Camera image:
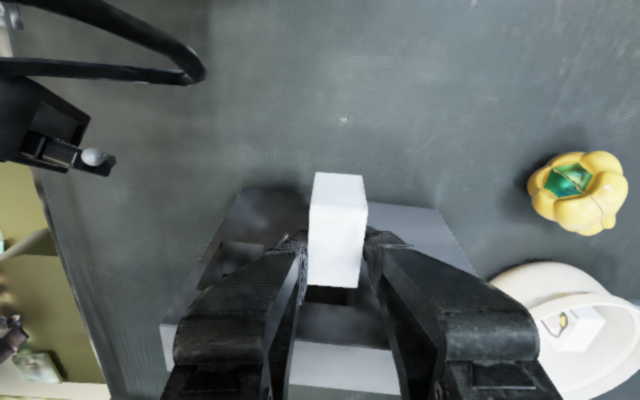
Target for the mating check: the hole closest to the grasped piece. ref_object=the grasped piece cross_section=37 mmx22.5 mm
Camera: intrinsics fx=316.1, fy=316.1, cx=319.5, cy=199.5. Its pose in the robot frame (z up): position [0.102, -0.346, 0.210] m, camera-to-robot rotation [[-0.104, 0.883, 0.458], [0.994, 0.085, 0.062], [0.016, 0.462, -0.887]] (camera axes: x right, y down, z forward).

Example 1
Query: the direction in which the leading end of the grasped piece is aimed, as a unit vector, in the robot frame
[1.00, 0.05, 0.01]

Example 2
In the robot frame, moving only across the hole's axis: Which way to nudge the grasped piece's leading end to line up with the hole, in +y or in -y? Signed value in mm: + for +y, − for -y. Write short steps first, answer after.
Move right ≈ 0.1 mm, along [0.00, 0.99, 0.15]
Move away from the camera ≈ 0.0 mm, along [0.00, 0.15, -0.99]
y: 0.1 × 0.99 + 0.0 × 0.15 = 0.1 mm
Final answer: 0.1

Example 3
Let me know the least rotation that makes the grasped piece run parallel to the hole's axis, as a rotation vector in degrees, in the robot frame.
[0, 1, -3]

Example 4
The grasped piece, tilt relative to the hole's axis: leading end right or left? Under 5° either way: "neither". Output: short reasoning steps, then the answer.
Leading end at (332, 261)
30 mm back along its center line: (337, 206)
If it were straight, that would be at (340, 207)
The difference has a component of 3.6 px left
At about 2.29 px/mm, that's 3.6 / 2.29 = 1.6 mm
Its rear end leans asin(1.6 / 30) = 3° that way, so its leading end points right
Final answer: neither

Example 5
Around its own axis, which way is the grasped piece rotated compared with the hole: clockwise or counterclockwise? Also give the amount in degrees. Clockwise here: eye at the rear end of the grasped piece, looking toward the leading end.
1° clockwise
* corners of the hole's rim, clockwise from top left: (309, 249), (351, 254), (356, 307), (303, 301)
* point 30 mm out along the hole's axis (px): (338, 223)
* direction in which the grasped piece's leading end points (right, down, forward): [-0.06, 0.89, 0.45]
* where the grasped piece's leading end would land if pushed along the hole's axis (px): (330, 275)
